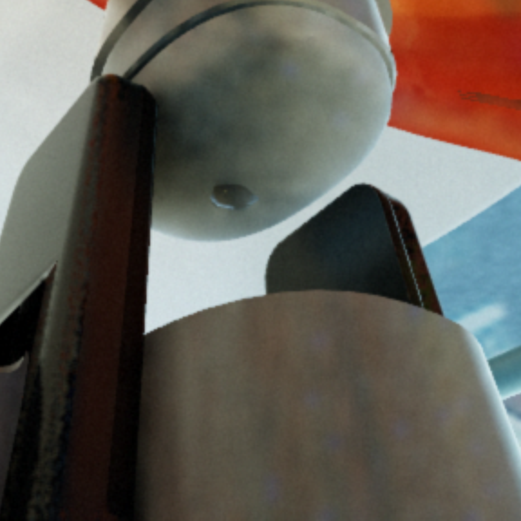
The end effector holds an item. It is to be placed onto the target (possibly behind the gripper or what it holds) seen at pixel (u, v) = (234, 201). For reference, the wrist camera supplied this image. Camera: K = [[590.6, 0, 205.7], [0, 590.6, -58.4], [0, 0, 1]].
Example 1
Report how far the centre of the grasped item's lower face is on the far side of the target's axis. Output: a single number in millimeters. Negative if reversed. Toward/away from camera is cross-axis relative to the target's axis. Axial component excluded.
+5.3
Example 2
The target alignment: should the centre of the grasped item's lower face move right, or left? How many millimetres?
0.0 mm
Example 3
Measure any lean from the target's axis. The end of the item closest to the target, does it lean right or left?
It leans left.
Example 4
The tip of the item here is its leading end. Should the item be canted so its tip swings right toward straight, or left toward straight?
Right
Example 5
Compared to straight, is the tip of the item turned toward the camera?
No
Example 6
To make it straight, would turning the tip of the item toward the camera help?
Yes
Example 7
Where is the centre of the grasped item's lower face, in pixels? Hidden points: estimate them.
[238, 418]
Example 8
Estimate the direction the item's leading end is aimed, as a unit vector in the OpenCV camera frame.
[-0.04, -0.55, 0.84]
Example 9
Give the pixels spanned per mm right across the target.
9.6
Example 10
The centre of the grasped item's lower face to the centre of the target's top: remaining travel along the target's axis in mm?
16.7 mm
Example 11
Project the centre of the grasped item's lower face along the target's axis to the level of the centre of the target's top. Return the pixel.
[235, 229]
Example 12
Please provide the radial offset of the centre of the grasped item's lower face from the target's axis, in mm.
5.3 mm
